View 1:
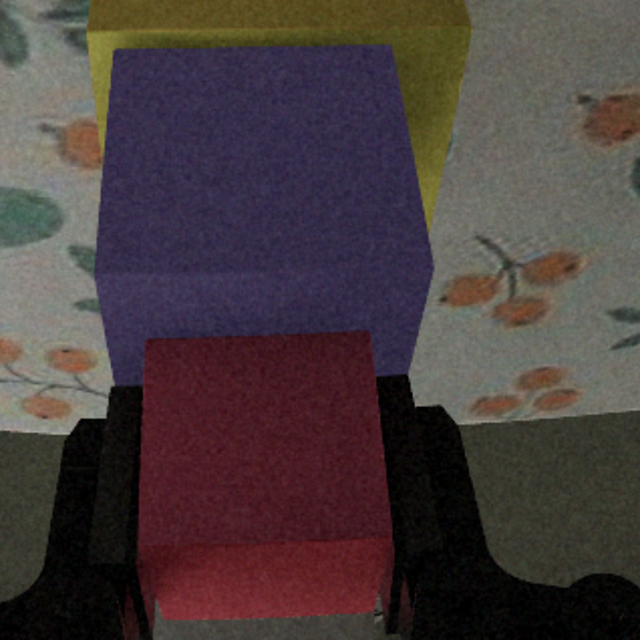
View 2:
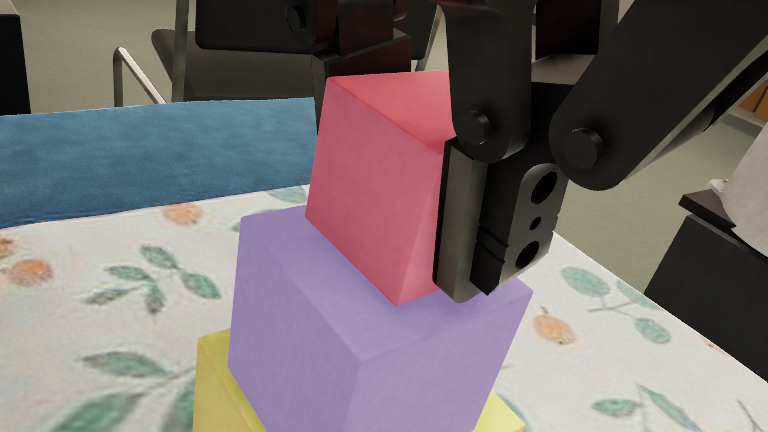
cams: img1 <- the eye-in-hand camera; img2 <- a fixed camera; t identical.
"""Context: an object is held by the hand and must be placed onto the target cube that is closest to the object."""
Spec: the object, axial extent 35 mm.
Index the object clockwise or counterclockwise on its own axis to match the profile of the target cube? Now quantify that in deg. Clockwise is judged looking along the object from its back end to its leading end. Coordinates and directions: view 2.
2.0° clockwise

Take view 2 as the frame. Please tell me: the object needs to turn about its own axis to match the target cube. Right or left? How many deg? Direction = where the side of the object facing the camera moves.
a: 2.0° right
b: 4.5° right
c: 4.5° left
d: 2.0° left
d

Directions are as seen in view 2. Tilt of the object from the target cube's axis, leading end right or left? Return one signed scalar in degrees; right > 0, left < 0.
-0.2

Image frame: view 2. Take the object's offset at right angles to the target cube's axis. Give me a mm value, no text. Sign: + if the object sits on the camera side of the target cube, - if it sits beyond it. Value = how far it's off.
-3

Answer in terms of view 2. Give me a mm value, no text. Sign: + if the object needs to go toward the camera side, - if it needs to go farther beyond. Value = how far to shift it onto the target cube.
3

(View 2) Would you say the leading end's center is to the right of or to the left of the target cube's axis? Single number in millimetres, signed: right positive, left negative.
3

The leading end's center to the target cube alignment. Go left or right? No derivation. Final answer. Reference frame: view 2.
left

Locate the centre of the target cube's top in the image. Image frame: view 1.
(262, 363)

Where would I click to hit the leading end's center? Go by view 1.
(259, 390)

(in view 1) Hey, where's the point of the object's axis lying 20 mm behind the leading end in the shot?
(263, 498)

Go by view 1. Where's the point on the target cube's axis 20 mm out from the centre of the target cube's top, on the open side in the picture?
(267, 472)

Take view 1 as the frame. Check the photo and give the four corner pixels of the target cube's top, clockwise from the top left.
(91, 274), (437, 266), (396, 427), (122, 435)

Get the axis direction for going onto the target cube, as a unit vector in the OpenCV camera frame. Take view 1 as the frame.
[-0.03, -0.68, 0.74]

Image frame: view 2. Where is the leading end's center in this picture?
(405, 241)

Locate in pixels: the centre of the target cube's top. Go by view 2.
(386, 253)

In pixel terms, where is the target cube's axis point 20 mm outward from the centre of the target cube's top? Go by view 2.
(405, 178)

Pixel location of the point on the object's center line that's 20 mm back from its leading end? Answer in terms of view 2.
(425, 166)

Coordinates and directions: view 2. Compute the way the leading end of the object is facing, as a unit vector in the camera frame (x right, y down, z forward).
[-0.20, 0.83, 0.52]

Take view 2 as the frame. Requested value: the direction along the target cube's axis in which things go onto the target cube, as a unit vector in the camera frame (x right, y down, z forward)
[-0.20, 0.84, 0.51]

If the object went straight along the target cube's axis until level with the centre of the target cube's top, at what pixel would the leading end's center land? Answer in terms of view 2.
(402, 250)

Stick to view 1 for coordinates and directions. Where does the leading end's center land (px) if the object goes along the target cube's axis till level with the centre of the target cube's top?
(259, 376)

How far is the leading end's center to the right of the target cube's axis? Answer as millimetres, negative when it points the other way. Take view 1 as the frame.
-1

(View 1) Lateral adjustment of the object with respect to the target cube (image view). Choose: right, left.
Right
